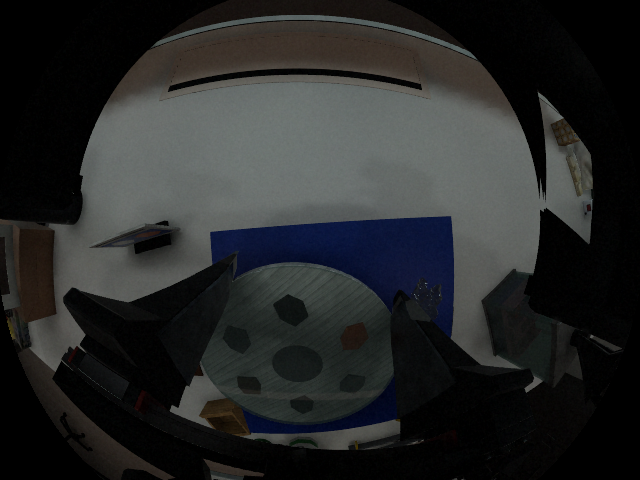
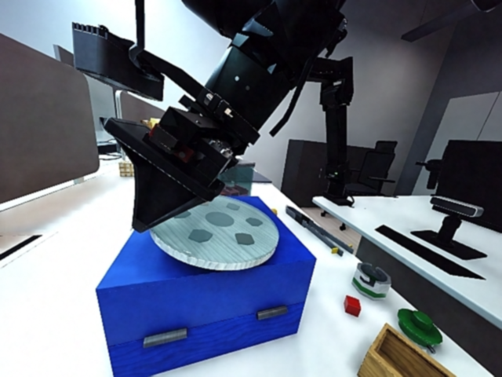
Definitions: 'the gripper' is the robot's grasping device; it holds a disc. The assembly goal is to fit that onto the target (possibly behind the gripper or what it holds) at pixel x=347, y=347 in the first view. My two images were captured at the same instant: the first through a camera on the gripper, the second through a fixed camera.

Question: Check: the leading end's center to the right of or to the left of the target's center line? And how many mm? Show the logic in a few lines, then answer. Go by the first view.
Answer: Leading end at (297, 358), target at (347, 347)
Gap along the axis ≈ 12.4 mm
Pushed straight on, it lands at (298, 349)
Its miss has a component of 49.0 px to the left
Scale that way ≈ 1.5 px/mm
Offset = 49.0 / 1.5 = 32.7 mm
Final answer: Left, 32.7 mm
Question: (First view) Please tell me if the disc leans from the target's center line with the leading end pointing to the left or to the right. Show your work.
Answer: Leading end at (297, 358)
10 mm back along its center line: (297, 369)
If it were straight, that would be at (297, 367)
The difference has a component of 0.8 px to the left
At about 1.73 px/mm, that's 0.8 / 1.73 = 0.5 mm
Its back end leans asin(0.5 / 10) = 3° that way, so its leading end points to the right
Final answer: Right
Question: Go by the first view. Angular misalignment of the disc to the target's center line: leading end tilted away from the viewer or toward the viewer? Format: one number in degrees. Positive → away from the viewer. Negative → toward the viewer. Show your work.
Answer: If it were straight, the disc would be seen about 30° from end-on
It's seen about 39° from end-on
Its back end leans 39 - 30 = 9° away from the viewer, so its leading end points toward the viewer
Final answer: -9
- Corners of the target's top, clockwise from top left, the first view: (209, 231), (451, 215), (439, 405), (249, 433)
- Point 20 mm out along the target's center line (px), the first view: (353, 362)
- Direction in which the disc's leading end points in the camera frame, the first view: [-0.04, -0.15, 0.99]
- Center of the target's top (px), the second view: (216, 219)
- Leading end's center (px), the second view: (218, 224)
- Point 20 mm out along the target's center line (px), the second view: (217, 204)
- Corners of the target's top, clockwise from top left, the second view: (155, 196), (258, 195), (317, 258), (93, 289)
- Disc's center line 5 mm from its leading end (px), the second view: (219, 219)
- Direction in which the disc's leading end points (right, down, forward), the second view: [-0.26, 0.93, 0.26]
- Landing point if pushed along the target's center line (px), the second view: (218, 234)
